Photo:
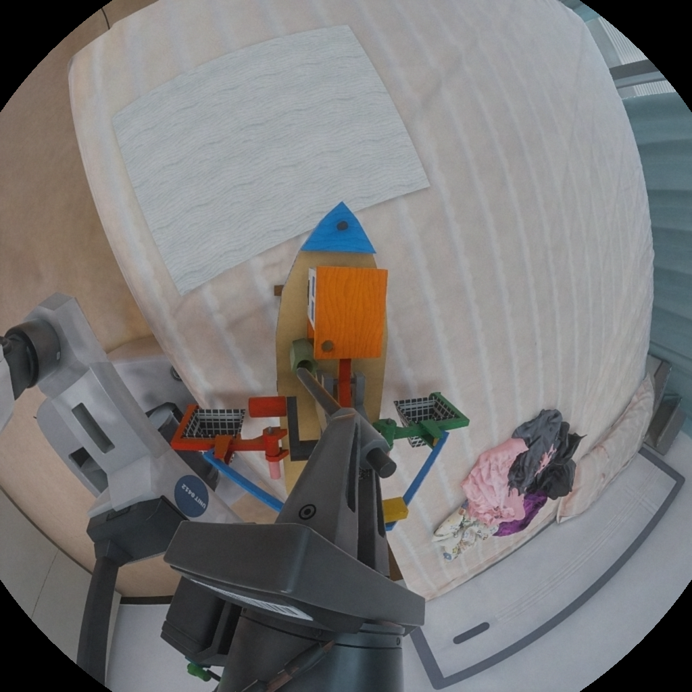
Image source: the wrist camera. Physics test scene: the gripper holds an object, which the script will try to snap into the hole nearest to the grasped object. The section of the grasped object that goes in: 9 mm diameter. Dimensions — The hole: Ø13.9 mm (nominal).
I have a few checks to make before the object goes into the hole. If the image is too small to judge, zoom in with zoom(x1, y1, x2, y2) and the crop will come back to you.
zoom(250, 320, 350, 420)
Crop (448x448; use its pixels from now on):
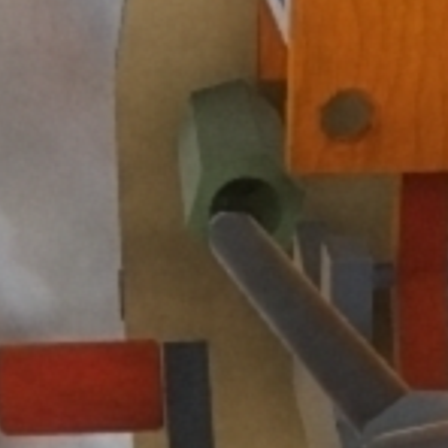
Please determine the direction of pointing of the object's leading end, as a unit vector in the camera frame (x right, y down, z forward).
[-0.43, -0.27, 0.86]
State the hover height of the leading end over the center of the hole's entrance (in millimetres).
14.9 mm
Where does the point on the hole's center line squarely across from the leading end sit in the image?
[253, 244]
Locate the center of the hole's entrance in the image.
[246, 211]
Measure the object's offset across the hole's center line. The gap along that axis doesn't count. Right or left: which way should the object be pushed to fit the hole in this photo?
It should be pushed to the right.
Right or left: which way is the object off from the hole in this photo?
It's off to the left.
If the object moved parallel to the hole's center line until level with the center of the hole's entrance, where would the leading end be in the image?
[216, 191]
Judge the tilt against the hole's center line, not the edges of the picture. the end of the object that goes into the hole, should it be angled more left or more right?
right
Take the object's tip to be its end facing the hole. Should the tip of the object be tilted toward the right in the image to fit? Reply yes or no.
yes
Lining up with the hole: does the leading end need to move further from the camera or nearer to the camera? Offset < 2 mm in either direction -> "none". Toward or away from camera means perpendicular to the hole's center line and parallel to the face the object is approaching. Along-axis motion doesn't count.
Further
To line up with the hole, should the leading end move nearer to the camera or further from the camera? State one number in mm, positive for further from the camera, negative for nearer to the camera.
5.2
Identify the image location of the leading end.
[222, 222]
